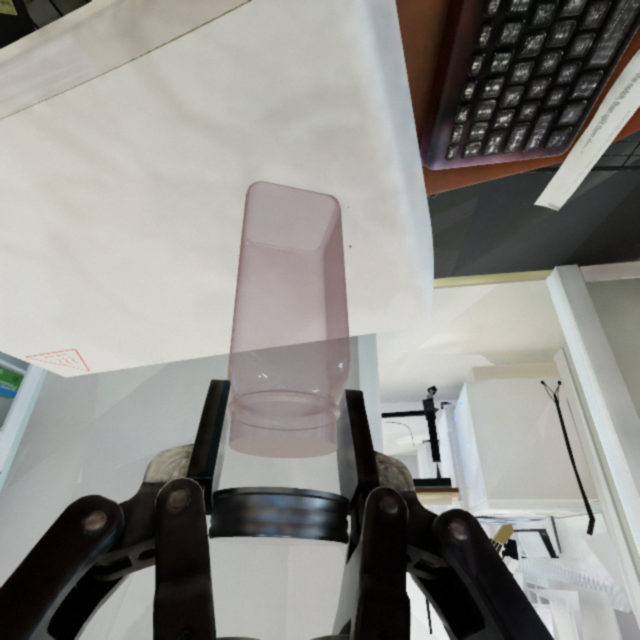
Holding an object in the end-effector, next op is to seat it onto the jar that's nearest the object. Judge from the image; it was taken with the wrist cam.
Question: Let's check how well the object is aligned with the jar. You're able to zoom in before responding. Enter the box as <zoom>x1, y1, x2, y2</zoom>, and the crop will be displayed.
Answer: <zoom>190, 380, 380, 570</zoom>
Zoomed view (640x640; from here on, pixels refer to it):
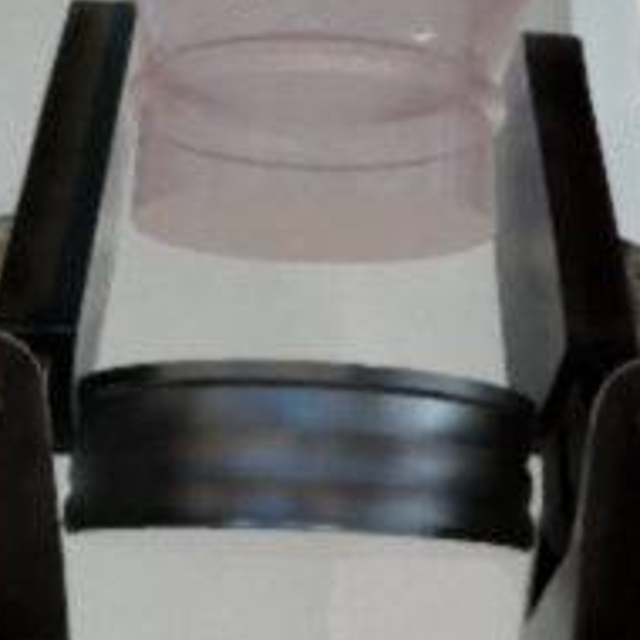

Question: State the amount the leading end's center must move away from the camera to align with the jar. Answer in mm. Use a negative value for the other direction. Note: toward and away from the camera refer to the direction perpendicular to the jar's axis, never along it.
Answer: 0.6

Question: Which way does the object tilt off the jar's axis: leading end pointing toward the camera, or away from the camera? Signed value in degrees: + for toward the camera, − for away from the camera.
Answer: -3

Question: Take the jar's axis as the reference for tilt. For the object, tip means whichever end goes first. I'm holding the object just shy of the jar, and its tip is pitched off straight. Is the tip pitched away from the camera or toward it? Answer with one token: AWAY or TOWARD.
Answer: AWAY
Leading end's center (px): [306, 401]
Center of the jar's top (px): [316, 229]
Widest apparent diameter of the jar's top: 365 px
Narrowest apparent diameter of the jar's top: 77 px
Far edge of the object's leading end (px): [303, 432]
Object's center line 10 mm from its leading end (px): [296, 522]
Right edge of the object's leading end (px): [536, 412]
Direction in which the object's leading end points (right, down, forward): [0.03, -0.84, 0.55]
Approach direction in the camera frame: [0.02, -0.87, 0.50]
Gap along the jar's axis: 15.9 mm
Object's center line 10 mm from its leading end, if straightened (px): [298, 522]
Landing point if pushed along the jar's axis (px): [316, 228]
